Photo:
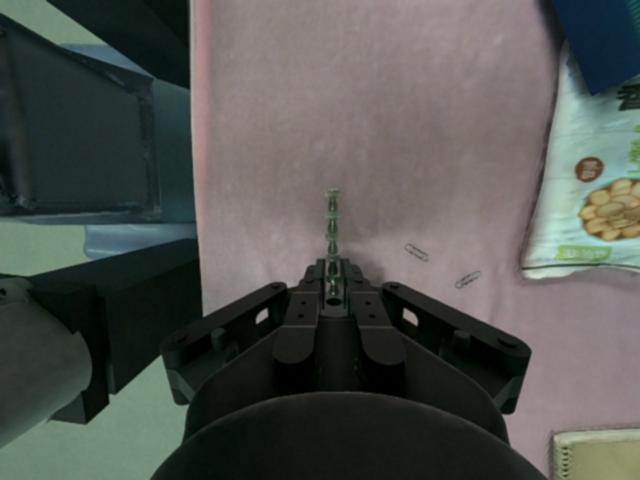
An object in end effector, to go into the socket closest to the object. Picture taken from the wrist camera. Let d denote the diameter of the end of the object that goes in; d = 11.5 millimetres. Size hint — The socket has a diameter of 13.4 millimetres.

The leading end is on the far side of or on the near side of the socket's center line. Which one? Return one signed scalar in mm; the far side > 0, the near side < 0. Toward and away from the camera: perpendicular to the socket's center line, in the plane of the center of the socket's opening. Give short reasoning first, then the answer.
Leading end at (334, 295), socket at (334, 301)
Gap along the axis ≈ 7.0 mm
Pushed straight in, it lands at (334, 304)
Its miss has a component of 2.3 px to the near side
Scale that way ≈ 0.61 px/mm
Offset = 2.3 / 0.61 = 3.8 mm
=> -3.8
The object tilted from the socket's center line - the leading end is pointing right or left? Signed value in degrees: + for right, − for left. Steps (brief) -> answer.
Leading end at (334, 295)
50 mm back along its center line: (333, 231)
If it were straight, that would be at (333, 232)
The difference has a component of 0.3 px left
At about 1.34 px/mm, that's 0.3 / 1.34 = 0.2 mm
Its rear end leans asin(0.2 / 50) = 0° that way
=> 0
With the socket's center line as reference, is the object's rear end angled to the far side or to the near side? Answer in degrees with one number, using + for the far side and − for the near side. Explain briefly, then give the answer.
If it were straight, the object would be seen about 65° from end-on
It's seen about 71° from end-on
Its rear end leans 71 - 65 = 6° to the far side, so its leading end points to the near side
=> 6
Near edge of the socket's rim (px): (334, 305)
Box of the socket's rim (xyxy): [325, 297, 342, 305]
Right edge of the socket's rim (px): (342, 301)
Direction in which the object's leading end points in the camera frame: [0.02, 1.00, 0.06]
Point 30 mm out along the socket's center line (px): (333, 265)
